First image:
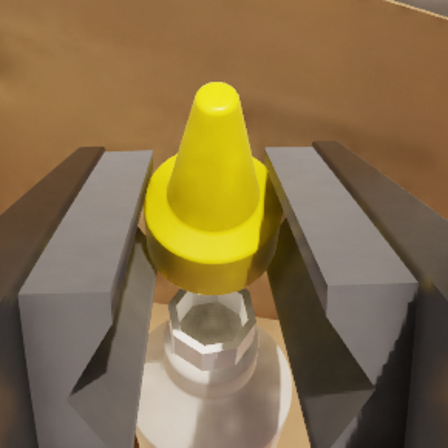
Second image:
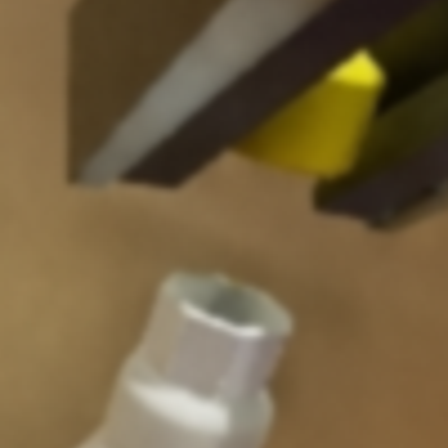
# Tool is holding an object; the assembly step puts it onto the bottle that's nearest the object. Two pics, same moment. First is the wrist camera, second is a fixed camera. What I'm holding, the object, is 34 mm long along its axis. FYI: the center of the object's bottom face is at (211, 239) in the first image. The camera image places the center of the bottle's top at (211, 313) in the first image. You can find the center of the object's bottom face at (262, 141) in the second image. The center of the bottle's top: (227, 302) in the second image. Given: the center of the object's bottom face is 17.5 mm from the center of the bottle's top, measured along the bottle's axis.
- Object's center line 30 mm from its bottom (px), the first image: (216, 116)
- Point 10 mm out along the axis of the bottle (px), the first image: (212, 286)
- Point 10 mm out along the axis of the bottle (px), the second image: (257, 220)
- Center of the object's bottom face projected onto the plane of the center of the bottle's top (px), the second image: (212, 284)
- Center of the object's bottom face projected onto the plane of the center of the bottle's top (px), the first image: (210, 290)

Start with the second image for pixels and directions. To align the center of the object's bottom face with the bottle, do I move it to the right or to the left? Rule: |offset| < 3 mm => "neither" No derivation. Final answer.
neither

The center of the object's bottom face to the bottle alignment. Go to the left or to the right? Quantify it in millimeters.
Right, 2.3 mm

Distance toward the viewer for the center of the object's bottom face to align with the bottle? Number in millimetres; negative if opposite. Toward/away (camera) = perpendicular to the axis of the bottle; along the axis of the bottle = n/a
3.7

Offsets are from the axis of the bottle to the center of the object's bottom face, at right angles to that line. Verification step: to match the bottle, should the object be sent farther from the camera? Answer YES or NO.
NO

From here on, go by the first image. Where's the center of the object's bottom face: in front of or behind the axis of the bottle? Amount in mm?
Behind, 4.4 mm

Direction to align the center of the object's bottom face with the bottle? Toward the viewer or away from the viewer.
Toward
